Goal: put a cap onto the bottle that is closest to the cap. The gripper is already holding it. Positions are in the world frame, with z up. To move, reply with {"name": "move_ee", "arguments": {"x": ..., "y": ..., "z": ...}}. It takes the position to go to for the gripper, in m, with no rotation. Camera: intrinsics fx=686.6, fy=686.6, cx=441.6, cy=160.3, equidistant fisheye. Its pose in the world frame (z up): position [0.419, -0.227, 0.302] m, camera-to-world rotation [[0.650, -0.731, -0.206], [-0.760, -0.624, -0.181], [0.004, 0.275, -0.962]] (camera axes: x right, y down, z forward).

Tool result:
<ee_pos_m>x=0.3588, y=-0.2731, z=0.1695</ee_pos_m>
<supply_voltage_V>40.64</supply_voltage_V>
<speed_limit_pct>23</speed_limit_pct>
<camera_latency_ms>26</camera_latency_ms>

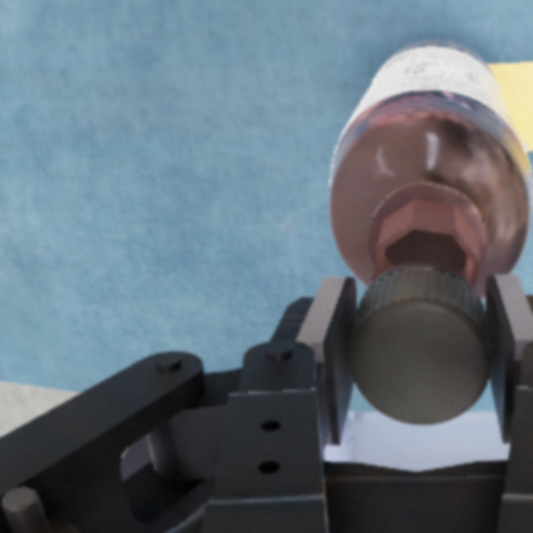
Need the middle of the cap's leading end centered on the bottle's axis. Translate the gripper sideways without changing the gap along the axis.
{"name": "move_ee", "arguments": {"x": 0.3675, "y": -0.2668, "z": 0.1695}}
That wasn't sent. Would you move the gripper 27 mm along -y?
{"name": "move_ee", "arguments": {"x": 0.3588, "y": -0.3001, "z": 0.1695}}
